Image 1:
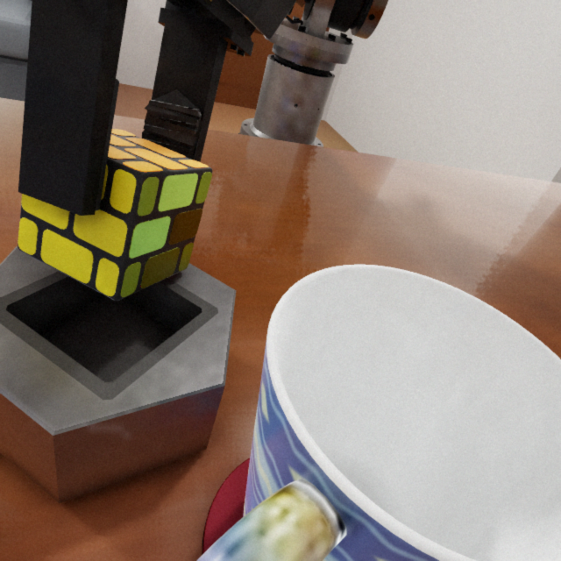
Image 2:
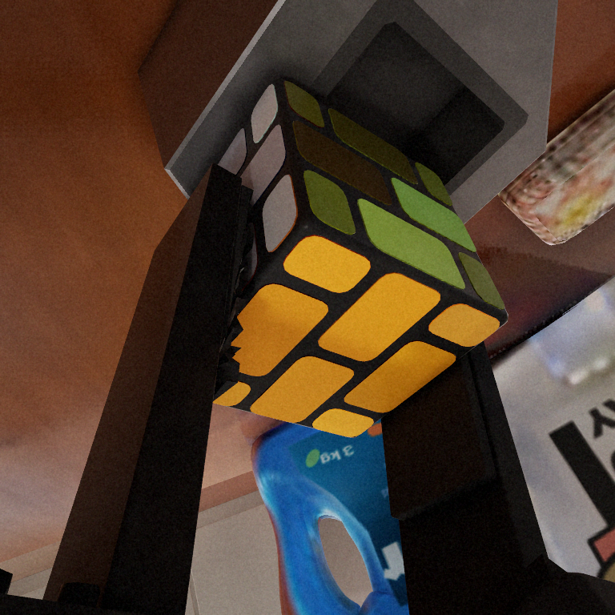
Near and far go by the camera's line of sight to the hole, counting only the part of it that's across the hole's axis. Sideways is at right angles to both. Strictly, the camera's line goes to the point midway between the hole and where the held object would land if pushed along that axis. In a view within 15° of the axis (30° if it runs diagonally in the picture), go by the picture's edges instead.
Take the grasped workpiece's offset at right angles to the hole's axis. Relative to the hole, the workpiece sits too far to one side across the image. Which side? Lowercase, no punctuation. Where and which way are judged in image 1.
left
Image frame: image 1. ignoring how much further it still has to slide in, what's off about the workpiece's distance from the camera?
it's too far
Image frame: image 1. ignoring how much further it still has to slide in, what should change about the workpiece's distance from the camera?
make it closer
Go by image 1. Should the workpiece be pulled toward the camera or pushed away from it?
pulled
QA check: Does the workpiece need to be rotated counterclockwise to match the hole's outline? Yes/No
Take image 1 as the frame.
No
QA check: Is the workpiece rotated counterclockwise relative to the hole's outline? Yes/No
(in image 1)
Yes
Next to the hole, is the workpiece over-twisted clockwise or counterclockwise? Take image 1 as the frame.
counterclockwise
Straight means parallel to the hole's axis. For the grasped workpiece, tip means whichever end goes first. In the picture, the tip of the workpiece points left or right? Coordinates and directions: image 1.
left
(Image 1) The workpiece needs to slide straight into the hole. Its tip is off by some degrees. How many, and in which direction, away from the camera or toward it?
10.7 degrees, toward the camera.
